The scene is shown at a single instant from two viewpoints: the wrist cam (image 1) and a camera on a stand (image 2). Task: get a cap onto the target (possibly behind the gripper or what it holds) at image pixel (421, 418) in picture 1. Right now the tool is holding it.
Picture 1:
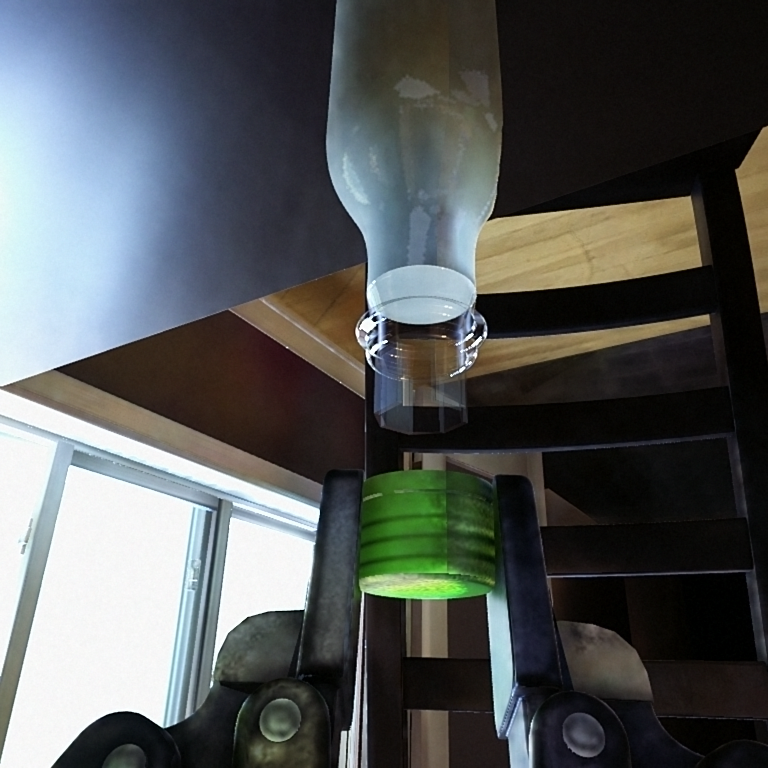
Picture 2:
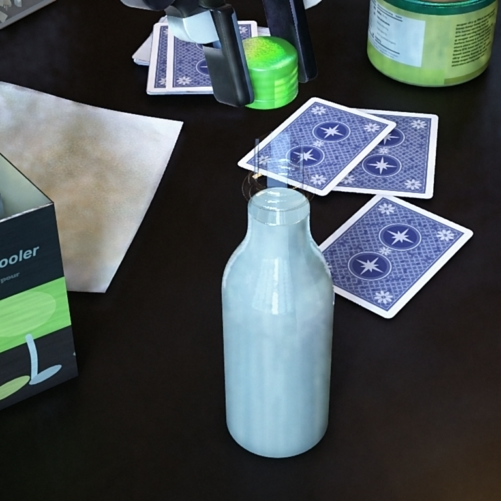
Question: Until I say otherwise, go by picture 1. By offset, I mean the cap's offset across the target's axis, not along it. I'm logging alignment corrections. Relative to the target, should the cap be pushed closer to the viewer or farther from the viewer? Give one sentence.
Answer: It should be pushed farther from the viewer.

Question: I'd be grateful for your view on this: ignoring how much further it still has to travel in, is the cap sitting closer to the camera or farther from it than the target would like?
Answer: closer
